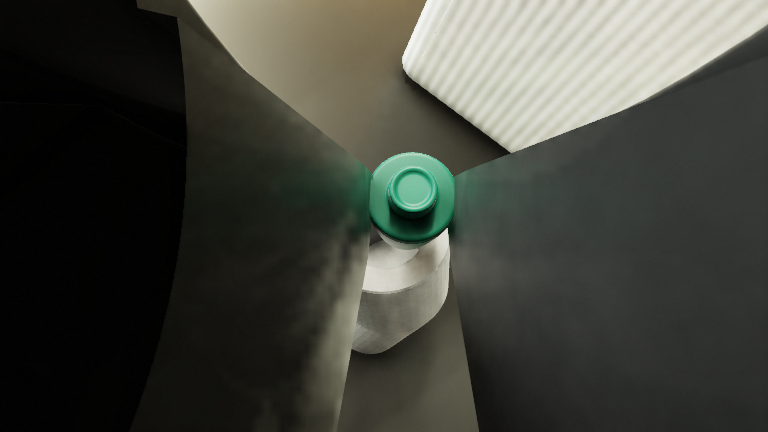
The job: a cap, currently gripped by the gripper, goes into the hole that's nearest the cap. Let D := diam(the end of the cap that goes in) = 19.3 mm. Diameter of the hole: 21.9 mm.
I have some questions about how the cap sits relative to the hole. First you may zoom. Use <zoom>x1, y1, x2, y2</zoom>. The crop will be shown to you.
<zoom>280, 30, 560, 310</zoom>
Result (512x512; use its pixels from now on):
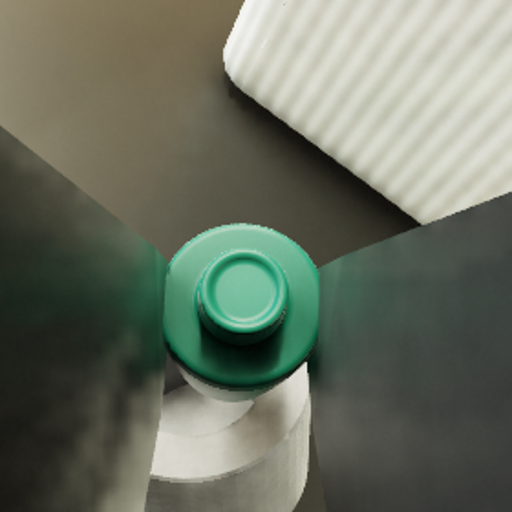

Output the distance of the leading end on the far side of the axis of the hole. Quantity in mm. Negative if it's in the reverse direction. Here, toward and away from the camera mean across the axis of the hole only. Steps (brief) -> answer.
Leading end at [232, 344], hole at [192, 373]
Gap along the axis ≈ 7.5 mm
Pushed straight in, it lands at [235, 374]
Its miss has a component of 5.8 px towards the camera
Scale that way ≈ 5.34 px/mm
Offset = 5.8 / 5.34 = 1.1 mm
Answer: -1.1

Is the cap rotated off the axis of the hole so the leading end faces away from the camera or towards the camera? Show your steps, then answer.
If it were straight, the cap would be seen about 38° from end-on
It's seen about 12° from end-on
Its back end leans 38 - 12 = 26° towards the camera, so its leading end points away from the camera
Answer: away
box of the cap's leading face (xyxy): [173, 286, 291, 403]
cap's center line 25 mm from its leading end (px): [239, 297]
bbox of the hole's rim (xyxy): [122, 318, 263, 435]
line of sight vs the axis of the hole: 36°
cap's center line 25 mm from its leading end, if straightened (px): [220, 214]
